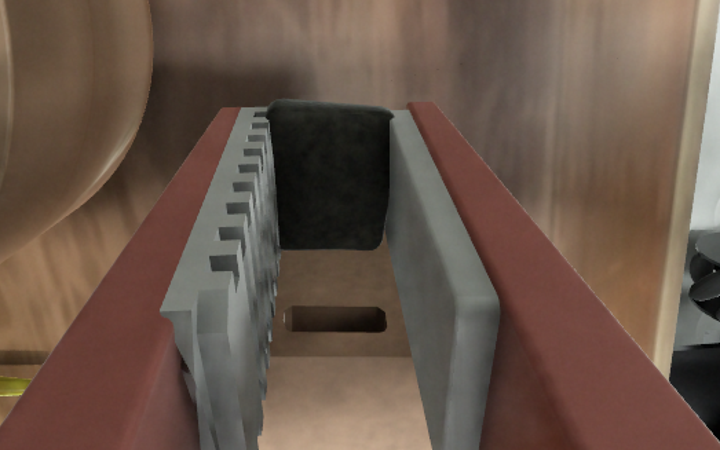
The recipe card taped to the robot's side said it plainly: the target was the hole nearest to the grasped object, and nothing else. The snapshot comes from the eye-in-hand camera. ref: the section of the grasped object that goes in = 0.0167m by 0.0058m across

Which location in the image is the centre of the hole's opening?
(335, 318)
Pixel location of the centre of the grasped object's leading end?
(327, 247)
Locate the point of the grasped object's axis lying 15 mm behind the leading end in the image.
(332, 151)
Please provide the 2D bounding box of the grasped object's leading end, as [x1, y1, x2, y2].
[272, 237, 380, 257]
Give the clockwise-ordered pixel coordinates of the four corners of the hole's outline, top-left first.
(284, 305), (384, 306), (388, 332), (282, 332)
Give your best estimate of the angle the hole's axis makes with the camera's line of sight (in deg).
48°
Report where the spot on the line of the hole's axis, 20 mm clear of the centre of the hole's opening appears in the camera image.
(340, 216)
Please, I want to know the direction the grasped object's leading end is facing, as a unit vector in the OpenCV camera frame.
[-0.07, 0.89, 0.46]
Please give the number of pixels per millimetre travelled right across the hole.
5.9
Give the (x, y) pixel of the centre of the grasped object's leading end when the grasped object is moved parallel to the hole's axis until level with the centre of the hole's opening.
(323, 336)
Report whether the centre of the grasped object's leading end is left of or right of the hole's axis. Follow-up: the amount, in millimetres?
left, 1.8 mm
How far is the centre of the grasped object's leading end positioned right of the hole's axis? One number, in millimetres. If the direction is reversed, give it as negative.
-1.8
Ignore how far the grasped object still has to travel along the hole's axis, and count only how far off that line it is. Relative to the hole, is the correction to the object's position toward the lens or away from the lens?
Away from the lens
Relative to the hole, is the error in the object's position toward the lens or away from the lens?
Toward the lens
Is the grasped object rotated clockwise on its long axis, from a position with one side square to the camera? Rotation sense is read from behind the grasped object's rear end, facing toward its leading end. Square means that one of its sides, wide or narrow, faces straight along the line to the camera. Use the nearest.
no
